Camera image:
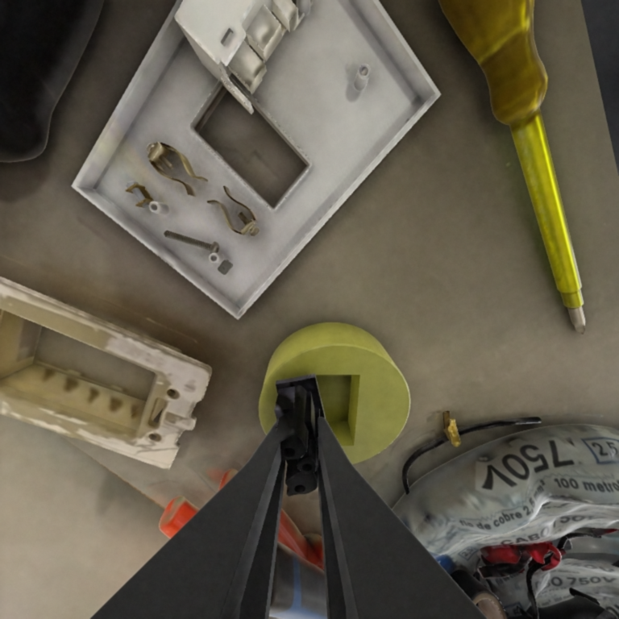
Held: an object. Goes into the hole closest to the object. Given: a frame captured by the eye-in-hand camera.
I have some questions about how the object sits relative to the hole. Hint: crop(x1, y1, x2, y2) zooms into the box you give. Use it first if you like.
crop(200, 310, 370, 480)
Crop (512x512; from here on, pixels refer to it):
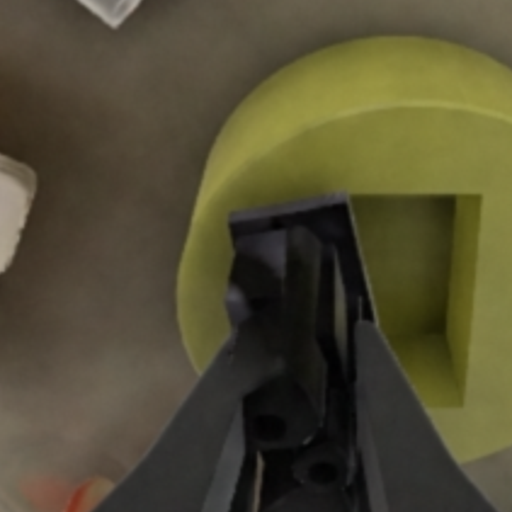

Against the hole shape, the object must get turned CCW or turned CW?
CW

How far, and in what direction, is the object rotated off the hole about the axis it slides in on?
12 degrees counterclockwise

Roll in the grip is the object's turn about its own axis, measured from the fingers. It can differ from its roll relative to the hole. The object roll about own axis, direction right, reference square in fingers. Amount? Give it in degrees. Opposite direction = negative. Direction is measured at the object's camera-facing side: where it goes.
-12

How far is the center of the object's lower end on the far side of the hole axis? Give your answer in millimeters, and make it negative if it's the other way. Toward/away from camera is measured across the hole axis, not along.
-3.4

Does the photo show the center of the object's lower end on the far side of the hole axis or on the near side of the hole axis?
Near side

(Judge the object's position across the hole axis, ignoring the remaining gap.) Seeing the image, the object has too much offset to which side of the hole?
The left

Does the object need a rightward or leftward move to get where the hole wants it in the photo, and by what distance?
Rightward, 14.8 mm

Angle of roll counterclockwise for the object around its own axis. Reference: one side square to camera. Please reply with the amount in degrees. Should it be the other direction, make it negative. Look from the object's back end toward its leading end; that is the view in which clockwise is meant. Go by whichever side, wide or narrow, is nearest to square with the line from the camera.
11
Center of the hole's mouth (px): (406, 308)
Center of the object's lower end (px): (314, 304)
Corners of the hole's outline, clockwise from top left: (342, 194), (484, 193), (463, 407), (338, 409)
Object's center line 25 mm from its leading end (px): (315, 456)
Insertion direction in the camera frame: [-0.03, -0.32, 0.95]
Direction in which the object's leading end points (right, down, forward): [-0.03, -0.33, 0.94]
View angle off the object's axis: 43°
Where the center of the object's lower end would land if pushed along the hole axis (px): (314, 299)
